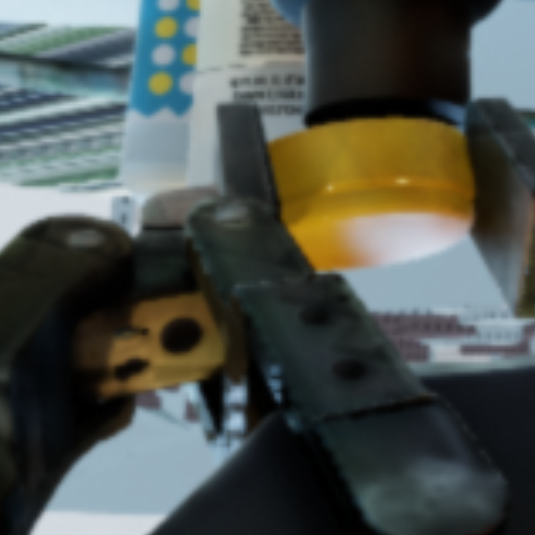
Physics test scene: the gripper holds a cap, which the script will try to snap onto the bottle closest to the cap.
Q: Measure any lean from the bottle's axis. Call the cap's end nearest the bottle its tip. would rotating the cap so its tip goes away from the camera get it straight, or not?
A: no
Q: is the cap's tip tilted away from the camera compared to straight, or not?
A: yes
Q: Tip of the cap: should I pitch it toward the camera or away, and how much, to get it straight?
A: Toward, 5°
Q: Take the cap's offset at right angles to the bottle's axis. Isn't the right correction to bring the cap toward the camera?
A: No
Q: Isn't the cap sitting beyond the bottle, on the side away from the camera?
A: No
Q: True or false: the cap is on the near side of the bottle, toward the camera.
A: True
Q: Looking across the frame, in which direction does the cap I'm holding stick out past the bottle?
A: To the left.
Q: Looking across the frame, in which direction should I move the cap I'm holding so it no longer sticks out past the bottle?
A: To the right.
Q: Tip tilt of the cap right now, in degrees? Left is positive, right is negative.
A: +8°
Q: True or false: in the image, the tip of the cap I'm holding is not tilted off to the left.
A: False
